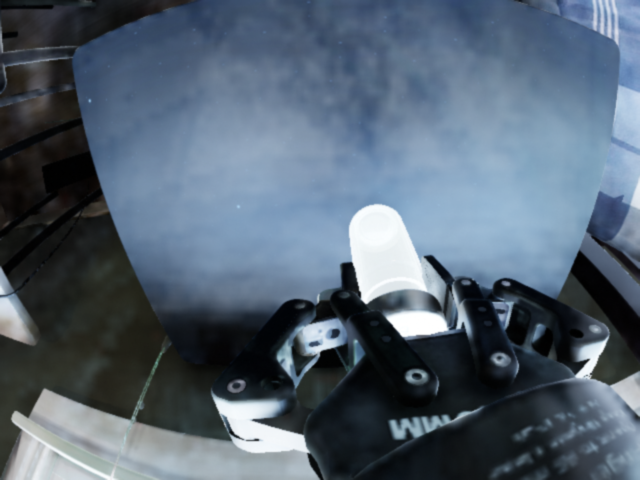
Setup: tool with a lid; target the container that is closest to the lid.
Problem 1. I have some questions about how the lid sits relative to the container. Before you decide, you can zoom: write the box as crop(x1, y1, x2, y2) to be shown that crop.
crop(340, 240, 490, 390)
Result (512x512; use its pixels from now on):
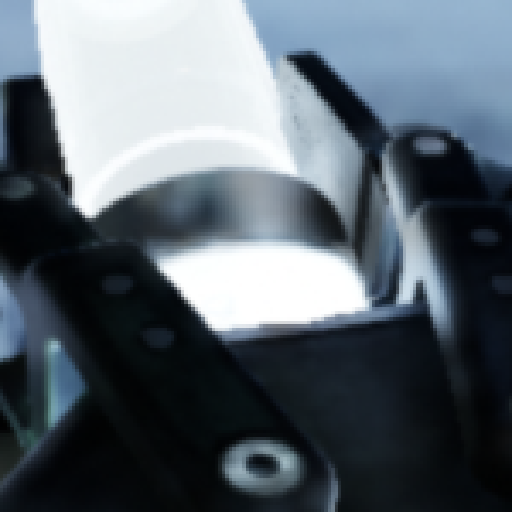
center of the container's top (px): [189, 218]
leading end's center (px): [199, 267]
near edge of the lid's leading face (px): [177, 172]
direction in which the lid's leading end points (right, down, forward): [-0.01, -0.60, 0.80]
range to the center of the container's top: 16.9 cm
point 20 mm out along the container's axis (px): [210, 310]
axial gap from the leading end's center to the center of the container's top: 16.9 mm
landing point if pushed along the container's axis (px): [182, 191]
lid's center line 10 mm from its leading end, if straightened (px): [210, 318]

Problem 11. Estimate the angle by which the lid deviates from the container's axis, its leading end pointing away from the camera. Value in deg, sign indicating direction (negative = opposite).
-6

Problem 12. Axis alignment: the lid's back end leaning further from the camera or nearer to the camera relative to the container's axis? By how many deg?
further, 6 deg

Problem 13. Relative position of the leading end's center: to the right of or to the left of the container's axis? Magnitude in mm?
left, 0.2 mm

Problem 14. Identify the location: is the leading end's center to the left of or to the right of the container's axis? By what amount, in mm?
left, 0.2 mm

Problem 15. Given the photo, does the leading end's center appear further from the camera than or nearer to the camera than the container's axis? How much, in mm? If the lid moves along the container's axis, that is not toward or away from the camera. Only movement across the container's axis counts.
nearer, 6.5 mm

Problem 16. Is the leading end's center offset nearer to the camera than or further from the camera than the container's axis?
nearer
